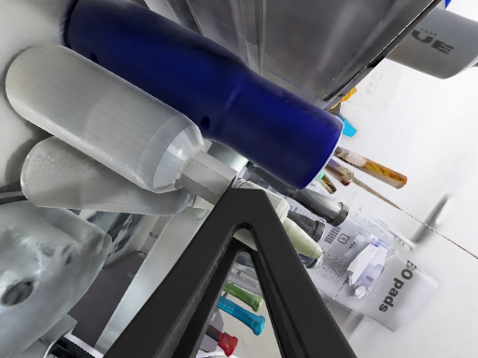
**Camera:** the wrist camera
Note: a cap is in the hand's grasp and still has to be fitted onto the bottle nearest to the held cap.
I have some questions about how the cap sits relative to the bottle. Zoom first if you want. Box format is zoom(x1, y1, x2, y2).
zoom(170, 100, 370, 300)
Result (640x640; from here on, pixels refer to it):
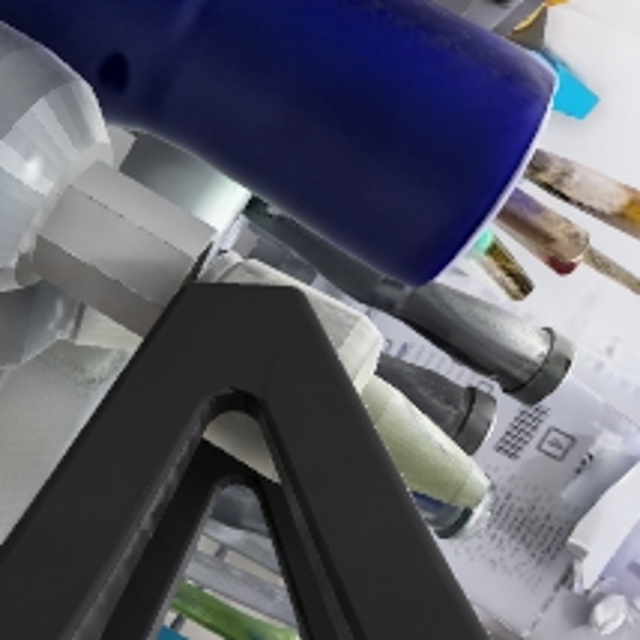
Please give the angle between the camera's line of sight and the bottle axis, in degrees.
85
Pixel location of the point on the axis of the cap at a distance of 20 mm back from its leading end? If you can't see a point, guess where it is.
(333, 404)
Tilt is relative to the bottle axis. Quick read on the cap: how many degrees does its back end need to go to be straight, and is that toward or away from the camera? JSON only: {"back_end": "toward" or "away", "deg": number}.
{"back_end": "away", "deg": 15}
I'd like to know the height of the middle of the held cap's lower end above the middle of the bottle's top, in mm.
4
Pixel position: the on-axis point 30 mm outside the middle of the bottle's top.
(383, 404)
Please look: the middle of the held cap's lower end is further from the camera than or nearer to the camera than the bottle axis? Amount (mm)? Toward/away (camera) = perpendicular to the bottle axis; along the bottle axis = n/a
Unclear from this view: somewhere between 12 mm nearer and 6 mm further. A closer look or another angle would help.
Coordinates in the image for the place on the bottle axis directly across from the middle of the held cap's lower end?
(212, 302)
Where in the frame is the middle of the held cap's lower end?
(197, 328)
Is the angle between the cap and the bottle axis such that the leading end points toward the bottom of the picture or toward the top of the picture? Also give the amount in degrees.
2° down
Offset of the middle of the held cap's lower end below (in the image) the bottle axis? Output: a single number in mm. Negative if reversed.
4
